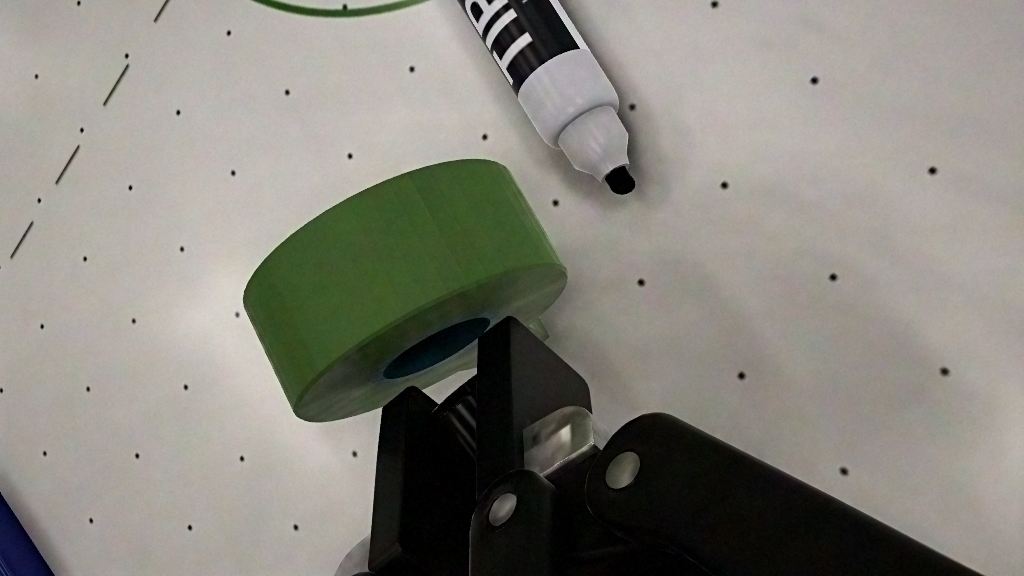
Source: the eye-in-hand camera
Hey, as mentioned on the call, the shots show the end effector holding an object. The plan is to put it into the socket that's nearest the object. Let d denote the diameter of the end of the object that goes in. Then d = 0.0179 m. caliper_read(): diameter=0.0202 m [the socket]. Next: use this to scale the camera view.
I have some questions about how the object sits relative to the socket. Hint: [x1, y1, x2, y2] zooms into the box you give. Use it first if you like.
[350, 270, 540, 460]
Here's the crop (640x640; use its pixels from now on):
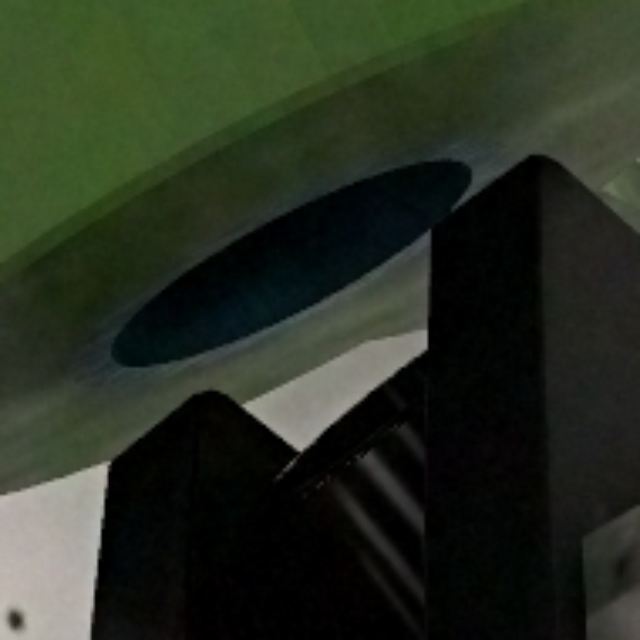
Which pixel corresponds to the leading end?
[374, 411]
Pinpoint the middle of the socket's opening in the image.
[294, 265]
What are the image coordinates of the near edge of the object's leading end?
[392, 423]
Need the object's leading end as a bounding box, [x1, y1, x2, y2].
[248, 308, 501, 516]
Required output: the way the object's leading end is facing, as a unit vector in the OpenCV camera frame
[-0.62, -0.78, -0.07]
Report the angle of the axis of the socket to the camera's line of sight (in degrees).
76.5 degrees
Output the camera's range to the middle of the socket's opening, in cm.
16.2 cm
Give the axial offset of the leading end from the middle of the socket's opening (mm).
8.4 mm
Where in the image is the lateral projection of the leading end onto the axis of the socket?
[371, 412]
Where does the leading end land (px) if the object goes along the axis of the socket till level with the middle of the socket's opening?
[297, 264]
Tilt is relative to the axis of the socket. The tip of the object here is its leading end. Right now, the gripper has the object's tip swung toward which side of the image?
Left
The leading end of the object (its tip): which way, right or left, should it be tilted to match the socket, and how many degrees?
Right, 10.9°
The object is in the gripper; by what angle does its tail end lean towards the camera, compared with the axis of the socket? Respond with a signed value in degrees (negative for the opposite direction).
-17.6
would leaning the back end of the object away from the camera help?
no
